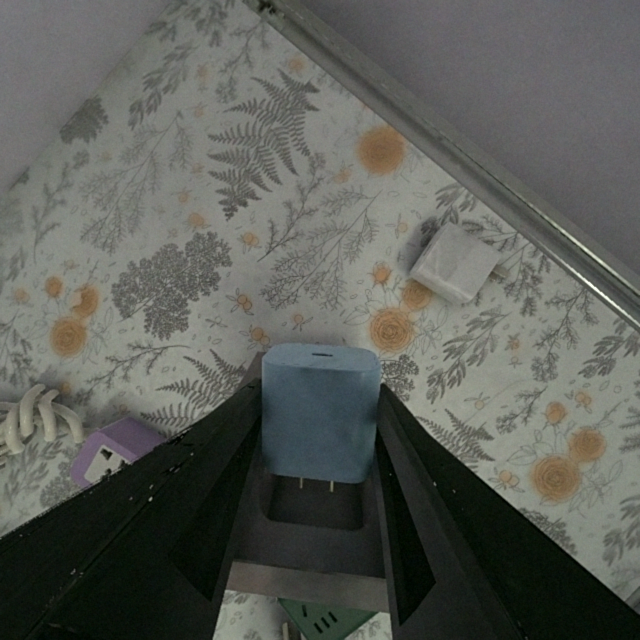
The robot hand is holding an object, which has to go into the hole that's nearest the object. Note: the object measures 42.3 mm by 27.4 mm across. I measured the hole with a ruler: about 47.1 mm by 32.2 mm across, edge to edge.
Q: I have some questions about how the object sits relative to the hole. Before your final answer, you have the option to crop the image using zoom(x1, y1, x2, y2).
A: zoom(190, 310, 520, 640)
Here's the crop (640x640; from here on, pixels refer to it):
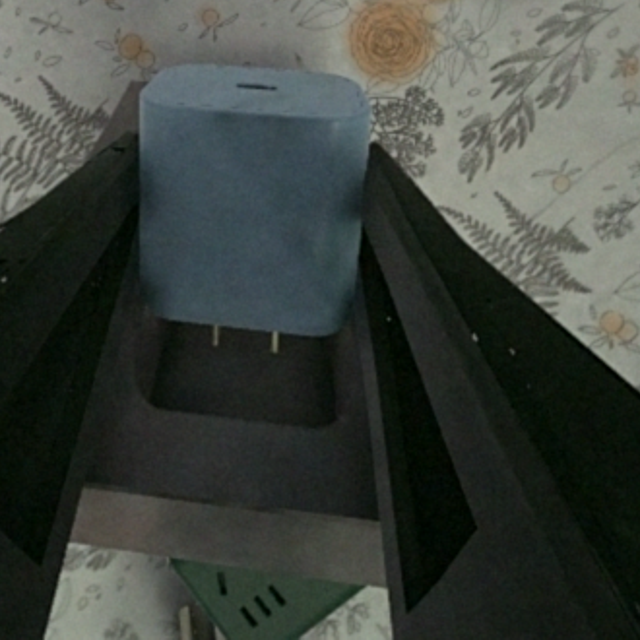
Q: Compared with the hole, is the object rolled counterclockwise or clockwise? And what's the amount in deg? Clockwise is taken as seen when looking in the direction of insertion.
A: Clockwise, 1 deg
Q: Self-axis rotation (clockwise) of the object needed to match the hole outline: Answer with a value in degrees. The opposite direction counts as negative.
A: -1
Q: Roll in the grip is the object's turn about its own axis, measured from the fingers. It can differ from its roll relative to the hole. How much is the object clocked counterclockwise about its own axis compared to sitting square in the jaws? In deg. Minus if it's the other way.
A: -1
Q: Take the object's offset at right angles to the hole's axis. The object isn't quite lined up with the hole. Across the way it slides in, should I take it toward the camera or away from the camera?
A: away
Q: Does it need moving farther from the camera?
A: Yes.
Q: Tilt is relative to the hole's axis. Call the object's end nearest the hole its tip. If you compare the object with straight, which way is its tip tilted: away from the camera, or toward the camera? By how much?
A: Toward the camera, 18 degrees
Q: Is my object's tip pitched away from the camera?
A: No.
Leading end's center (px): [245, 339]
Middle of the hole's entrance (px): [245, 327]
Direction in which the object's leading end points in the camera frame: [-0.04, 0.98, 0.17]
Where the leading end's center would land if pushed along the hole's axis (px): [245, 341]
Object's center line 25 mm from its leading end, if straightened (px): [247, 268]
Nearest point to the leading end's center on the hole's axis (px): [245, 325]
